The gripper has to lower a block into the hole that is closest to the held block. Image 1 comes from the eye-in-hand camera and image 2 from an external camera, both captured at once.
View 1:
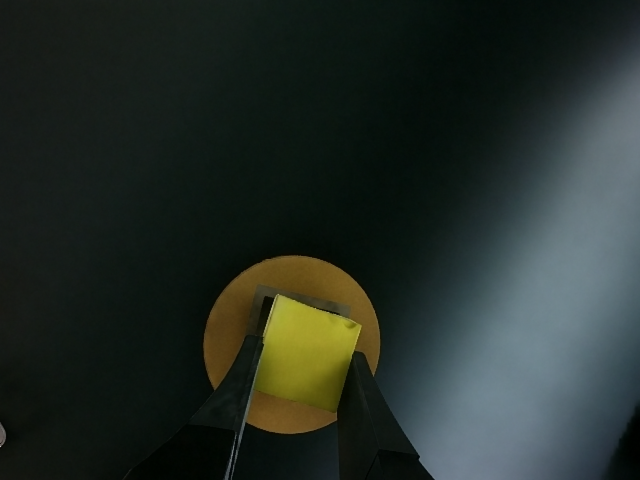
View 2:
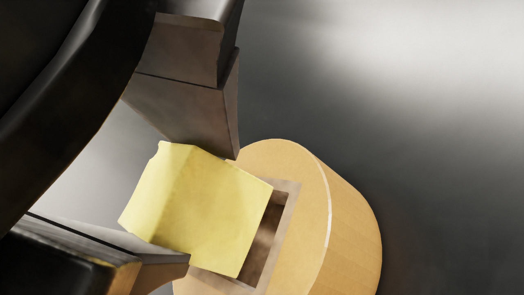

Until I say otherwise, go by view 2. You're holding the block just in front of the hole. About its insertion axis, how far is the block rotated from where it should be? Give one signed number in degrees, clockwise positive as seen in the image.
+5°

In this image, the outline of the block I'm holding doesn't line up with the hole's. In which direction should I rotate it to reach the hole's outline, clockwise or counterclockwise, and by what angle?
Counterclockwise, 5°.

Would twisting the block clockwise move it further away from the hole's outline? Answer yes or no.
Yes

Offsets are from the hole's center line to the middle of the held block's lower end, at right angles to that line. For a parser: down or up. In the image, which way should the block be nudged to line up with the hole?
down

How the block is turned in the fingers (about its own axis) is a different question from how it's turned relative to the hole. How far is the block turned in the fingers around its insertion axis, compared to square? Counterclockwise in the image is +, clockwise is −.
-6°

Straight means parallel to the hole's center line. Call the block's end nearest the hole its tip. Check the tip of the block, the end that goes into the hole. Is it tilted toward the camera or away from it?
Toward the camera

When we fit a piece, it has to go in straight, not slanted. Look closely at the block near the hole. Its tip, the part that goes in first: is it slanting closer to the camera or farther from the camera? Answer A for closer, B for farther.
A

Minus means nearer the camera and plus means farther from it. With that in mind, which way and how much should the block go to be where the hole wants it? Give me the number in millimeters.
-1.2 mm

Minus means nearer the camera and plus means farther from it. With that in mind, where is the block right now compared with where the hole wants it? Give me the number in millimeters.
+1.2 mm

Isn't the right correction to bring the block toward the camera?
Yes

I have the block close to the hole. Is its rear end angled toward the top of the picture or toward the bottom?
Bottom

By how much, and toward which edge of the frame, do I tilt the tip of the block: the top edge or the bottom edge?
2° toward the bottom edge
